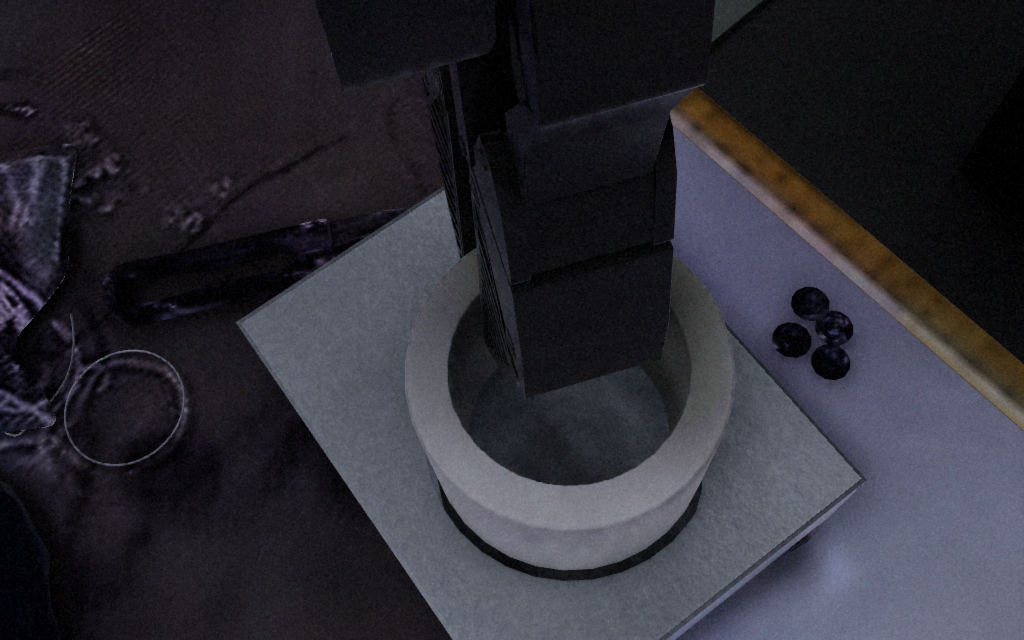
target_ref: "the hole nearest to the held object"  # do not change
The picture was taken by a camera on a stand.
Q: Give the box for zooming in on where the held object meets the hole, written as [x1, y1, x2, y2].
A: [290, 60, 870, 640]
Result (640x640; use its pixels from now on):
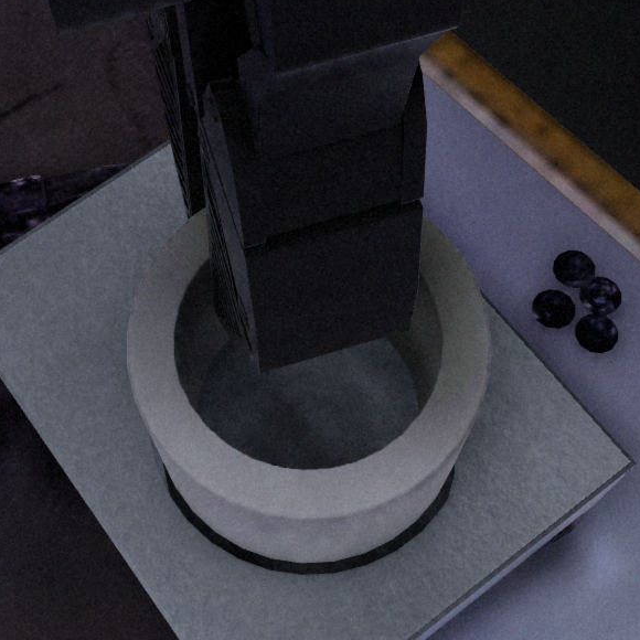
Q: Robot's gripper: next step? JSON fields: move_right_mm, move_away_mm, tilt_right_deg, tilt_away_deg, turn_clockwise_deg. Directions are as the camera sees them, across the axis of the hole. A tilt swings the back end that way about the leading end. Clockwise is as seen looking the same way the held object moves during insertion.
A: {"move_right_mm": 0.1, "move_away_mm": -0.2, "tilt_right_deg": 0, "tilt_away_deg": 1, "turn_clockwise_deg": 0}
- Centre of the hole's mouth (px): (308, 412)
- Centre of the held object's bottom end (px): (307, 410)
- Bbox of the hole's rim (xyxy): [149, 265, 469, 574]
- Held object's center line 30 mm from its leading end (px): (307, 365)
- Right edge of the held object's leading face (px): (460, 409)
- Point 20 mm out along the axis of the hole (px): (307, 382)
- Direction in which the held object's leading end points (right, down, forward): [0.05, 0.38, 0.92]
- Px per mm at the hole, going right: 4.7
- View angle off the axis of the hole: 17 deg
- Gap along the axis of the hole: 0.9 mm
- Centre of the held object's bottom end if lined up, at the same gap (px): (308, 411)
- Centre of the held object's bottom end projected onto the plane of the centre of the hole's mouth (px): (307, 411)
